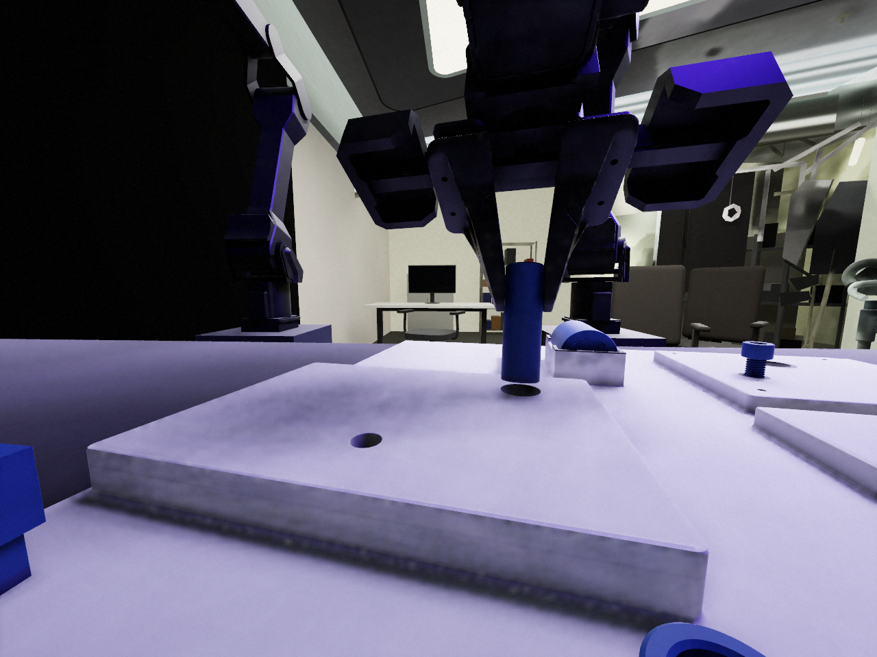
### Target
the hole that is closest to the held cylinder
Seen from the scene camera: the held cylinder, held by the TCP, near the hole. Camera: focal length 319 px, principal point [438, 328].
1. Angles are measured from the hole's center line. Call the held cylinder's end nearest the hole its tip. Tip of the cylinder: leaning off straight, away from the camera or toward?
Toward

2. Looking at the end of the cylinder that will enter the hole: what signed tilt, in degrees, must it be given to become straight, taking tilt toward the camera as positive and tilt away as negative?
-8°
